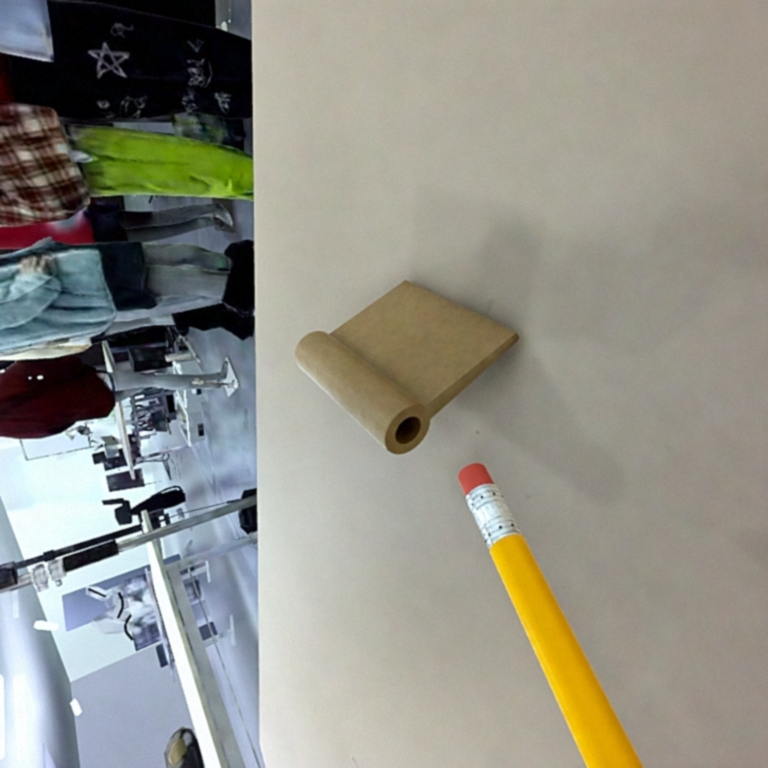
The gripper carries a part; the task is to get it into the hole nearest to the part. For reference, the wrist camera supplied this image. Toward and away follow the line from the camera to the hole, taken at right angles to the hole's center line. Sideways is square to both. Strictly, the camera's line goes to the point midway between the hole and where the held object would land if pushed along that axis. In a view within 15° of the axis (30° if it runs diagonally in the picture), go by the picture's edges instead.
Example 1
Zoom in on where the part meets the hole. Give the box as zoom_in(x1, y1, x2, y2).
zoom_in(250, 340, 580, 670)
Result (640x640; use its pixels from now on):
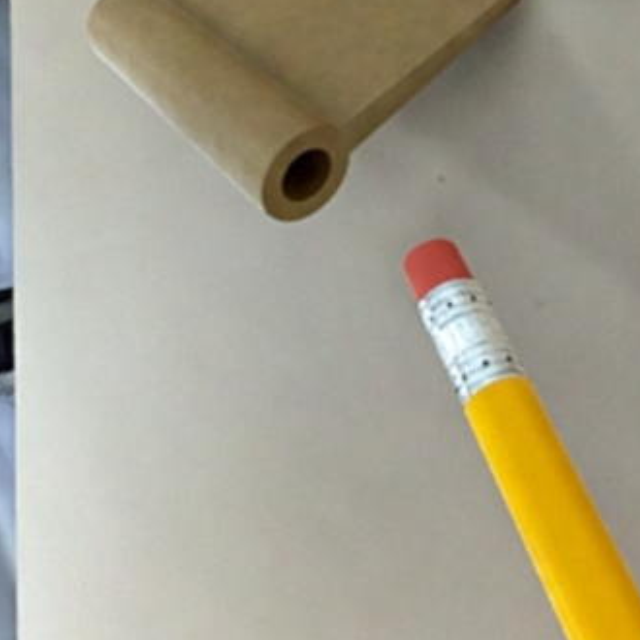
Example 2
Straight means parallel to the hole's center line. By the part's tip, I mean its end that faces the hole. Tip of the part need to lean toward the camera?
Yes
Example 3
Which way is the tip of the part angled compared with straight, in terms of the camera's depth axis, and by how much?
Away from the camera, 4°
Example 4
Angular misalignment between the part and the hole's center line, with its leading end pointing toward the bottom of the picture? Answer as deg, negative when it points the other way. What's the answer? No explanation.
-21
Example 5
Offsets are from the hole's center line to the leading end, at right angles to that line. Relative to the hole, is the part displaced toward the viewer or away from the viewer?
Toward the viewer
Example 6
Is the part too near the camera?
Yes
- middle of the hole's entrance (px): (306, 175)
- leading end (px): (428, 255)
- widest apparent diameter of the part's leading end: 58 px
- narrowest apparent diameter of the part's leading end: 31 px
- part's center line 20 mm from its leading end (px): (504, 411)
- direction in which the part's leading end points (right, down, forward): [-0.25, -0.65, 0.72]
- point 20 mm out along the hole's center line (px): (398, 253)
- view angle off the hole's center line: 50 degrees
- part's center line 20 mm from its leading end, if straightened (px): (565, 367)
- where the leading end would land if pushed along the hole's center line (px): (285, 137)
